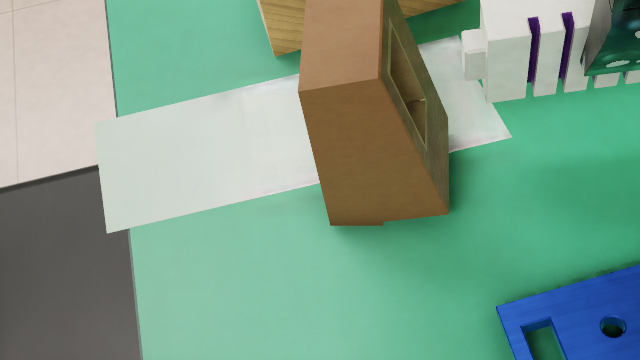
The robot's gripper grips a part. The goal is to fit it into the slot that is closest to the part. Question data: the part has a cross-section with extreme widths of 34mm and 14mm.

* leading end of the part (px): (463, 56)
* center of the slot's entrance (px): (409, 87)
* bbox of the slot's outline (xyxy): [390, 25, 425, 144]
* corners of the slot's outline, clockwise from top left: (391, 25), (425, 99), (425, 144), (390, 74)
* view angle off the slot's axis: 77°
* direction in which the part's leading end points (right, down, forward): [-0.99, 0.13, 0.10]
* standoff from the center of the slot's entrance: 15.1 mm
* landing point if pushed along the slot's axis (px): (412, 65)
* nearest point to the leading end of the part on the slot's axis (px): (460, 79)
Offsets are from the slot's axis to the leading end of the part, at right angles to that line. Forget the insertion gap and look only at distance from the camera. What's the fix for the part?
Move it toward the camera.
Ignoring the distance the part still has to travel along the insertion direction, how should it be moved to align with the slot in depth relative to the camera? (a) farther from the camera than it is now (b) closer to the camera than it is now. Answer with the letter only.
b
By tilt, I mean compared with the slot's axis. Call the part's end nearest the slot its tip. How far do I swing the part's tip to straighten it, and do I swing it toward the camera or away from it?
13°, away from the camera
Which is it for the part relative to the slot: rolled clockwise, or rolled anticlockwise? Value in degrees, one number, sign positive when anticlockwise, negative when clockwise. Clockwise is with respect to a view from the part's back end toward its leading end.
+5
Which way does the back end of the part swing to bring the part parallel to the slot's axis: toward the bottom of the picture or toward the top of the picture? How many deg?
up, 1°
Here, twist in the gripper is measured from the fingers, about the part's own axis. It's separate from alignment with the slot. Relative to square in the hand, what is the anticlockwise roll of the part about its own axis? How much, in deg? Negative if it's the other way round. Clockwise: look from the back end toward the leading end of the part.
+8
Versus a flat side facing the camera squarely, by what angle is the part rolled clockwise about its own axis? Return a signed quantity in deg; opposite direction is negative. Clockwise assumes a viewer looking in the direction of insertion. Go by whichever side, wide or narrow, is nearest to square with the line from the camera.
+33
